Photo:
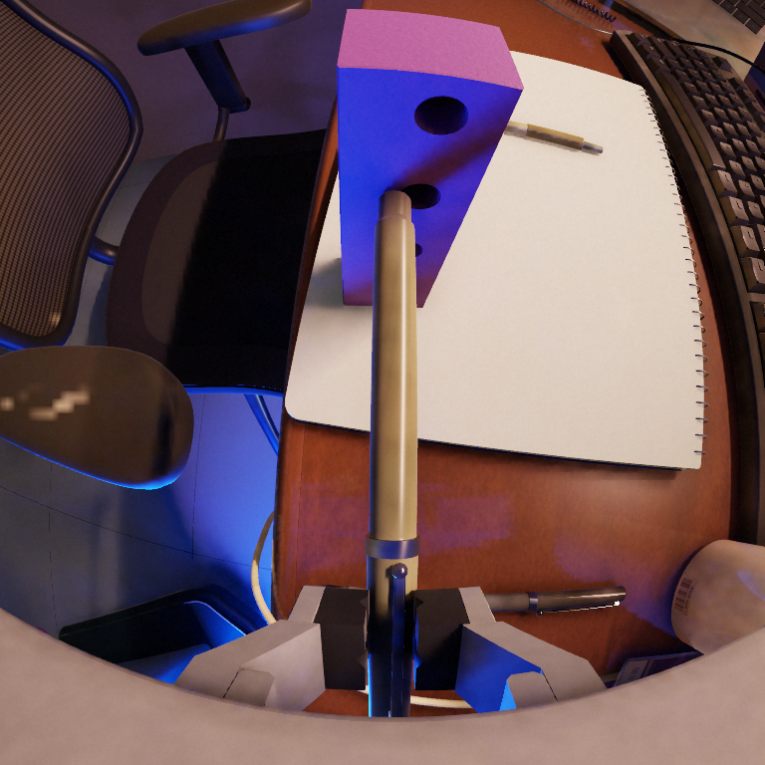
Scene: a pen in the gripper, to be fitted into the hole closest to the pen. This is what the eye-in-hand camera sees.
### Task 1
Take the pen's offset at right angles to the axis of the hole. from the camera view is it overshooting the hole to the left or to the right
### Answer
to the left
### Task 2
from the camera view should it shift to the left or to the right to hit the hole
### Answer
to the right
